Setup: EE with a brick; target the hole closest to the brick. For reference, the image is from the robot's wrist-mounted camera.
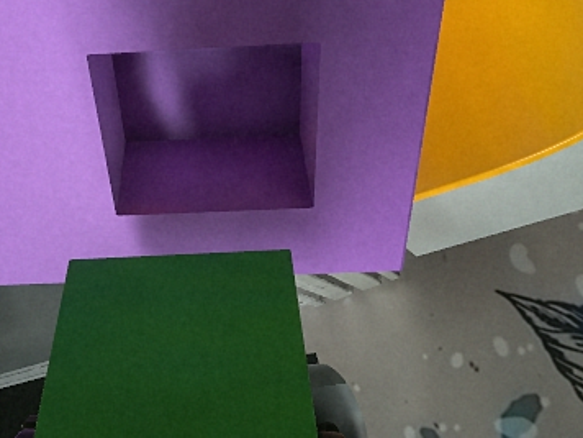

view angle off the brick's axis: 55 degrees
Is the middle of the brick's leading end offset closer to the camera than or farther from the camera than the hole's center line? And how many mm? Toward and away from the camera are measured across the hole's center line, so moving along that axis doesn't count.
22 mm farther
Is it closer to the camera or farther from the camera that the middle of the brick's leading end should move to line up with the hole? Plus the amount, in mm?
22 mm closer
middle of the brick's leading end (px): (188, 323)
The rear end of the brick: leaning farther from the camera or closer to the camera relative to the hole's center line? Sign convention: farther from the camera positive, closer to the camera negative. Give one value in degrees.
-1
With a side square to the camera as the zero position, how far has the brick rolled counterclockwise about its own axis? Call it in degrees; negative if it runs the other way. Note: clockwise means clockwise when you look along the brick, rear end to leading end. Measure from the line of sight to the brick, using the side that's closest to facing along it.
6
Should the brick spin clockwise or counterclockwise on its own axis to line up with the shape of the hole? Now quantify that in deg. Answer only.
1 degree clockwise
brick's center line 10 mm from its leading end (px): (187, 385)
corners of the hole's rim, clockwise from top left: (86, 54), (320, 42), (313, 207), (116, 216)
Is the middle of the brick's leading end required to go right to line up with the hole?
yes
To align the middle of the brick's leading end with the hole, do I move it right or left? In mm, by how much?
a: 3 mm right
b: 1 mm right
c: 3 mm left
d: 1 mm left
a
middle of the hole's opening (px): (208, 137)
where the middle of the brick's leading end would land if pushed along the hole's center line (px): (189, 231)
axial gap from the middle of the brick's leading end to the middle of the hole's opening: 18 mm
